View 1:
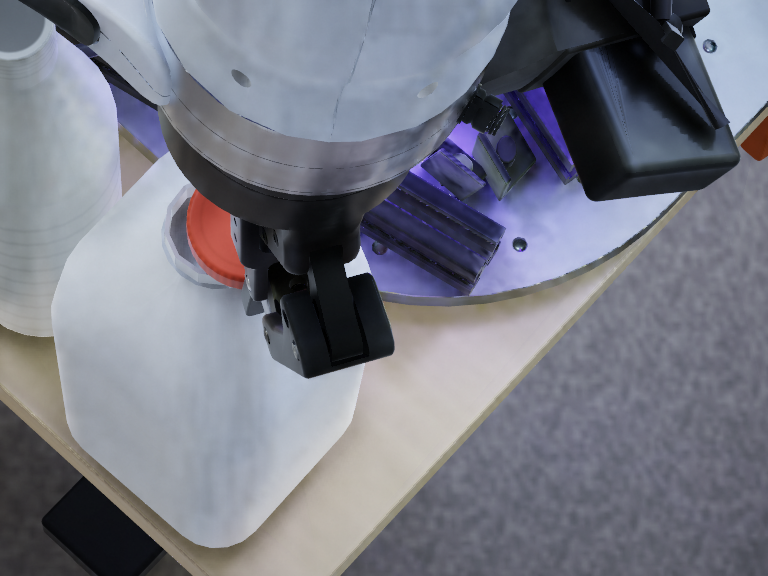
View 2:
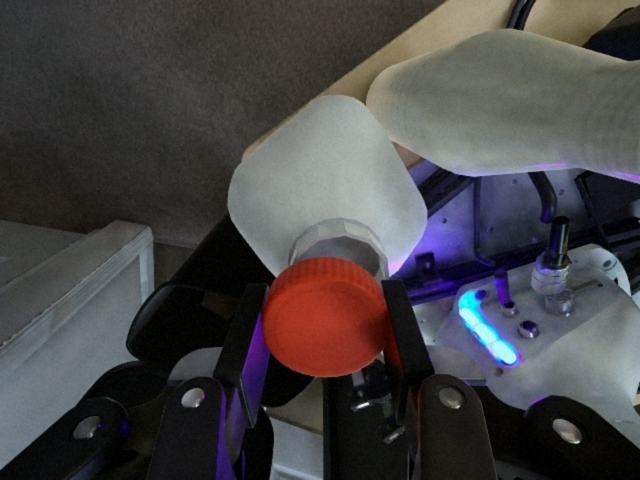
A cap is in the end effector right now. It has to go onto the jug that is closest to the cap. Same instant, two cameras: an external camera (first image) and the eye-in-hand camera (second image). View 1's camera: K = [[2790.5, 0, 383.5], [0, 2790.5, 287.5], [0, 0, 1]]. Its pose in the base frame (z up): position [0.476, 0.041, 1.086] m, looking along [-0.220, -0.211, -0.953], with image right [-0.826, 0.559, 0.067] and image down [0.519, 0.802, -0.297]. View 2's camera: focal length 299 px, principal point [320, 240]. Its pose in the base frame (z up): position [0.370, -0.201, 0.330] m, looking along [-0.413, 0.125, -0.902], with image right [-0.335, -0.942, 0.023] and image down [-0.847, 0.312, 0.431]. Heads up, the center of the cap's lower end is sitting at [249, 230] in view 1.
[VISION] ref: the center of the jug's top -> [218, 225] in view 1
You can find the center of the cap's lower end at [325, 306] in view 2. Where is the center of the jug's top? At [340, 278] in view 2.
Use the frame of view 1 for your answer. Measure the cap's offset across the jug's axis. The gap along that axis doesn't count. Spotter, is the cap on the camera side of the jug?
Yes

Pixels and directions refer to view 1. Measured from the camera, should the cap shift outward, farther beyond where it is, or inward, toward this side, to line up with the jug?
Outward

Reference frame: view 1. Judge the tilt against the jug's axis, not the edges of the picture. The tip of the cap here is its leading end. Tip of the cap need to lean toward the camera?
Yes

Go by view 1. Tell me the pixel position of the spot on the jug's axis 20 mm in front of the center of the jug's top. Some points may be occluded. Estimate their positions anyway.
[219, 204]

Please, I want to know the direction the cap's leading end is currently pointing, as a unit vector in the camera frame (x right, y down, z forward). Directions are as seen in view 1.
[-0.06, 0.24, 0.97]

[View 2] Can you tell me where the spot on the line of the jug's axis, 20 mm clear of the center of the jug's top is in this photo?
[345, 317]

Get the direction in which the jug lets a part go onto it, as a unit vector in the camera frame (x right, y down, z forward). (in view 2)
[-0.02, -0.43, 0.90]

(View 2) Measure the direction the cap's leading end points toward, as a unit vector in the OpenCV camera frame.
[0.03, -0.41, 0.91]

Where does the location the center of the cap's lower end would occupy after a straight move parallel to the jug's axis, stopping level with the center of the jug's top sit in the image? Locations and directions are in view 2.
[324, 300]

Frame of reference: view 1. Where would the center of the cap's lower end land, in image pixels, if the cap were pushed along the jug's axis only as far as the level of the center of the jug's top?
[249, 233]

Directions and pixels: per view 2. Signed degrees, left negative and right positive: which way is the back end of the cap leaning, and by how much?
-3°

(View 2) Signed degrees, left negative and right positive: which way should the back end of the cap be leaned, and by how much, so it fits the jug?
+3°

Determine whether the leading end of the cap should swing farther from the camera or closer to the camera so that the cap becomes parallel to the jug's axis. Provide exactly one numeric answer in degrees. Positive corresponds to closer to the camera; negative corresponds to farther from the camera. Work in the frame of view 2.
1
